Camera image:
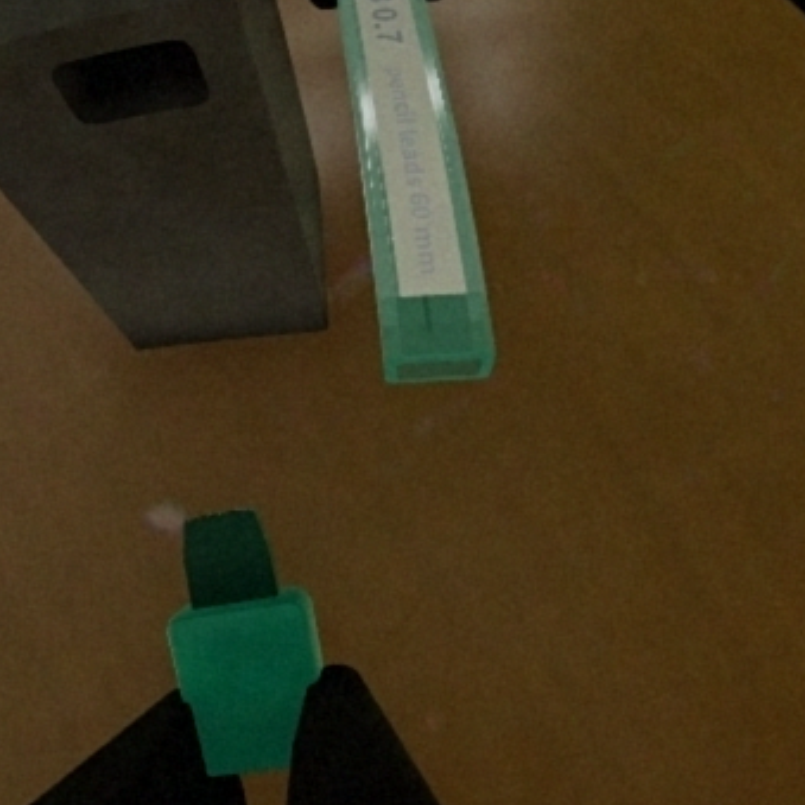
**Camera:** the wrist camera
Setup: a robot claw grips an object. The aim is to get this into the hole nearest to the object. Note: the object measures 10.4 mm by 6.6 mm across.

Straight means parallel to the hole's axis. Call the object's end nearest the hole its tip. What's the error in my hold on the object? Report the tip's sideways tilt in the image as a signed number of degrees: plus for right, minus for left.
-11.7°

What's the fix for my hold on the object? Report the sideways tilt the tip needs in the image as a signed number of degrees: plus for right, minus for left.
11.7°

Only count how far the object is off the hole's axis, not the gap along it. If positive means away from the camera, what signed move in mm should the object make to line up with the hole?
-1.4 mm

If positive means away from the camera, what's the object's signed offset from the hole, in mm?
+1.4 mm

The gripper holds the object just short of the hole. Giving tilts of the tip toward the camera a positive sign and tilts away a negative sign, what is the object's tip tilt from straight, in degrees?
+15.5°

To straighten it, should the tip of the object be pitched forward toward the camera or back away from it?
The tip should be pitched back away from the camera.

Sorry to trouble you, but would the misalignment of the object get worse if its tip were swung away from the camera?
No

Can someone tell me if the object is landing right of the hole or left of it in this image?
It's landing right of it.

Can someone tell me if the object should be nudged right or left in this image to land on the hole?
It should be nudged left.

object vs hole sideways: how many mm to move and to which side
7.8 mm, left
